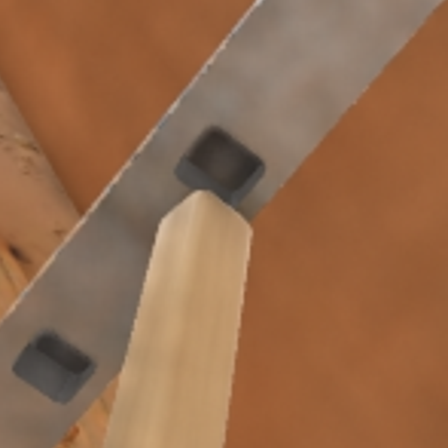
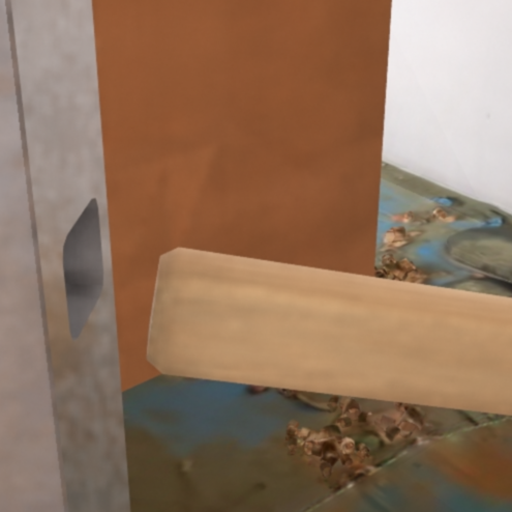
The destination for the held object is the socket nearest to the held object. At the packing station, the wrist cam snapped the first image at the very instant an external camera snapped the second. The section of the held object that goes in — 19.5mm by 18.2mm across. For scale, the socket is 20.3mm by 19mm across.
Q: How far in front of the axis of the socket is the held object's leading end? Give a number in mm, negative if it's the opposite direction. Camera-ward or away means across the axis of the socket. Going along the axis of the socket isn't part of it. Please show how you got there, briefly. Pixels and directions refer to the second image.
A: The second image: leading end at [153, 306], socket at [84, 267]
The first image: leading end at [207, 220], socket at [219, 169]
Let g be the gap along the axis, d the offset away from the second image's camera, and s the offset downward in the second image
s ≈ 5.9 mm
In the second image it looks 12.1 mm out along the axis: 0.96 g + 0.28 d - 0.01 s = 12.1
In the first image it looks 1.4 mm across the axis (right is positive): 0.65 d - 0.76 s = 1.4
Solving: g = 10.0 mm, d = 9.1 mm
Answer: -9.1
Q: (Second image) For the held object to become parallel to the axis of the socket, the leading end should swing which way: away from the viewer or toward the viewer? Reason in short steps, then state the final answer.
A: If it were straight, the held object would be seen about 78° from end-on
It's seen about 92° from end-on
Its back end leans 92 - 78 = 14° away from the viewer, so its leading end points toward the viewer
Answer: Away
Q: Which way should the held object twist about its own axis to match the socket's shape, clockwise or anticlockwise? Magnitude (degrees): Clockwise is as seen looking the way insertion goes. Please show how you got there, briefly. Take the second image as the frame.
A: Across its leading end, its midline runs from [146, 348] to [160, 262]
Matched to the socket, that would run from [146, 345] to [160, 265]
So it's rolled about 7° clockwise
Answer: 7 degrees anticlockwise
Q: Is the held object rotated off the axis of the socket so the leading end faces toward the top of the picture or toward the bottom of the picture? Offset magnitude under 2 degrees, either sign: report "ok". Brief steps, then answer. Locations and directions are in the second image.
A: Leading end at [153, 306]
50 mm back along its center line: [425, 342]
If it were straight, that would be at [440, 322]
The difference has a component of 22.9 px toward the bottom of the picture
At about 5.64 px/mm, that's 22.9 / 5.64 = 4.1 mm
Its back end leans asin(4.1 / 50) = 5° that way, so its leading end points toward the top of the picture
Answer: Up
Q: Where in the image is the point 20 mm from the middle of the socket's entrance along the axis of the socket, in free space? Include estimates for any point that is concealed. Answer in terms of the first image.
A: [209, 198]
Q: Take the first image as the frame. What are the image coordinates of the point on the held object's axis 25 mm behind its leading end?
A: [194, 286]
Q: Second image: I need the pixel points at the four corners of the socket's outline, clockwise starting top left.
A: [97, 190], [104, 287], [71, 349], [60, 244]
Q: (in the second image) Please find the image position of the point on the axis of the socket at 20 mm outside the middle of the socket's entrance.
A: [203, 274]
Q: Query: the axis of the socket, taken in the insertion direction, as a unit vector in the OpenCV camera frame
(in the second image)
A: [-1.00, -0.05, 0.05]
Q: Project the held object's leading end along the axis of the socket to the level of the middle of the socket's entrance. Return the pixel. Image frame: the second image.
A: [96, 302]
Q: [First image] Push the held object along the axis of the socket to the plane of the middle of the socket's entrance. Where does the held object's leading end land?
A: [212, 205]
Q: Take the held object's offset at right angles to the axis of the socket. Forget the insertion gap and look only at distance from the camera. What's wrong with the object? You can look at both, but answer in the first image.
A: Too far from the camera.
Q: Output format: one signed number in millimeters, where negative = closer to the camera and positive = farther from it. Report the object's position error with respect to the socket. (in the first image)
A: 10.6
